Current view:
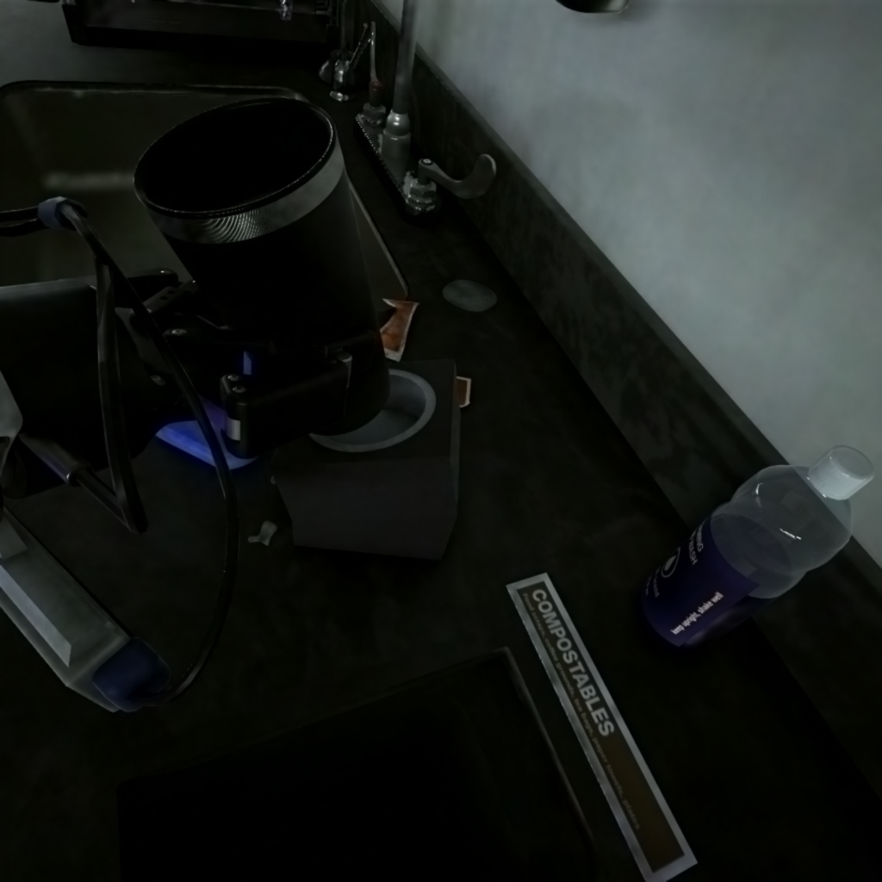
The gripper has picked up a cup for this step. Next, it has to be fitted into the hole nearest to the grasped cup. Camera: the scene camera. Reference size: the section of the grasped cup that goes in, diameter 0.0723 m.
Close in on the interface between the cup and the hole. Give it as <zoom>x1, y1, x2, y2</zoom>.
<zoom>100, 0, 640, 540</zoom>
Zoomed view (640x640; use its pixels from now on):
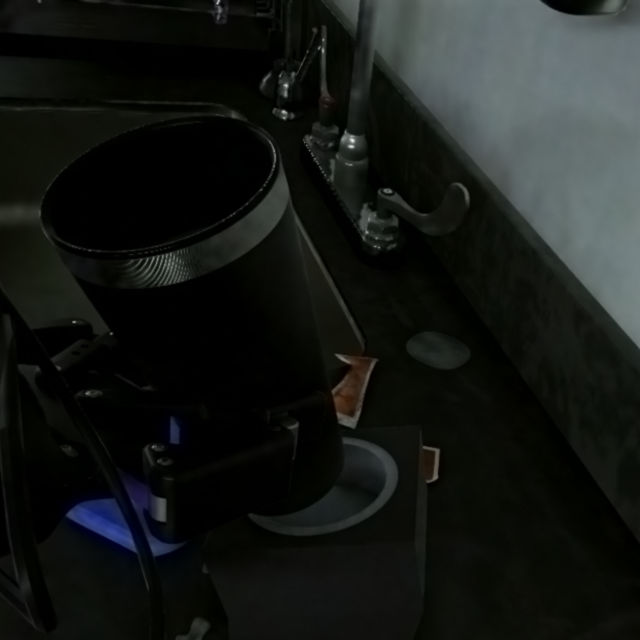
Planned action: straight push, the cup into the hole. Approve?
No. Tilt the cup's tail end 5° right and 14° away from the camera, pivoting on its leading end. Move the cup 17 mm right and 6 mm towards the camera. Then guide it straight in.
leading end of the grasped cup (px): (283,466)
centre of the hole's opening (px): (319,482)
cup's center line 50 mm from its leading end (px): (256,403)
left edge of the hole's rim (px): (253,498)
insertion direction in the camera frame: [0.11, 0.75, 0.66]
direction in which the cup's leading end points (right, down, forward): [0.12, 0.55, 0.82]
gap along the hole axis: 12 mm
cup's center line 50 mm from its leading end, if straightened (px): (261,386)
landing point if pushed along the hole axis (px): (288,483)
